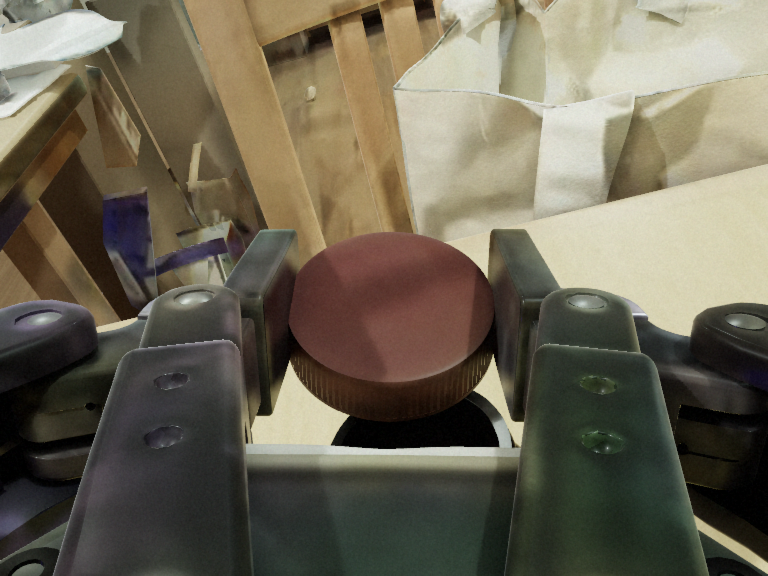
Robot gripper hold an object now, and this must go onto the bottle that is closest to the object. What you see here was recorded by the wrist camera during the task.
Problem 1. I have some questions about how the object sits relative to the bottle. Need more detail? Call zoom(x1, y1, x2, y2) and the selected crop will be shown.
zoom(220, 156, 640, 576)
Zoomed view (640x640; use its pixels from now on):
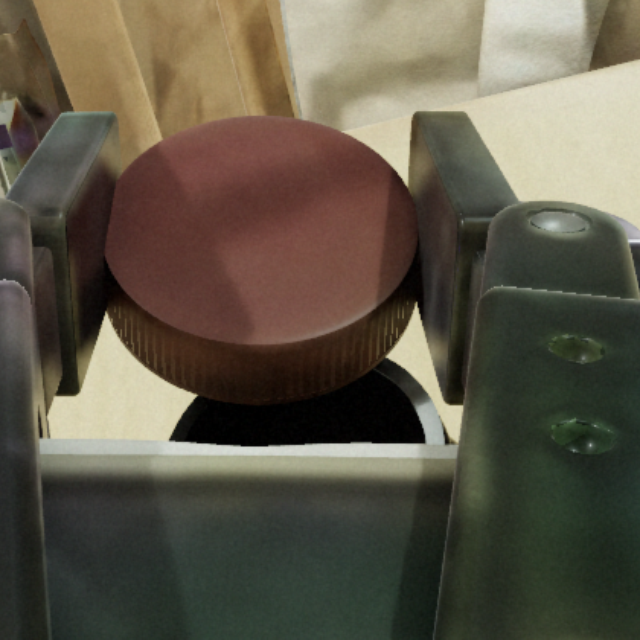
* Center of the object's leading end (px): (259, 272)
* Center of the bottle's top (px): (297, 450)
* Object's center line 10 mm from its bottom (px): (259, 220)
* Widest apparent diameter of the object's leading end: 314 px
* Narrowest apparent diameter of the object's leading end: 239 px
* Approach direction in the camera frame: [0.24, 0.75, 0.61]
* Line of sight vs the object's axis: 41°
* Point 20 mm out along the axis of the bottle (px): (258, 340)
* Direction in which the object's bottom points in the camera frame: [0.01, 0.71, 0.71]
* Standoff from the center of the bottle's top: 0.89 cm
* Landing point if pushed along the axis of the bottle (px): (275, 317)
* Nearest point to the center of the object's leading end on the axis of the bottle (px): (281, 404)
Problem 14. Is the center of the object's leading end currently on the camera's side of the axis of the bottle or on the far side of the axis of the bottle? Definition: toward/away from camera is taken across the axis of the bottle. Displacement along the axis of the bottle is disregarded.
Far side
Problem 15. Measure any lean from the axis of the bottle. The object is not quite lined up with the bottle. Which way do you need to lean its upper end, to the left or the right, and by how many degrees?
To the left, 12°
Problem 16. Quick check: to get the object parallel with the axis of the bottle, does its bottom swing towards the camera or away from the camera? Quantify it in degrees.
Towards, 9°
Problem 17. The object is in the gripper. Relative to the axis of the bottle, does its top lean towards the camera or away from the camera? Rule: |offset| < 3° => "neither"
Towards
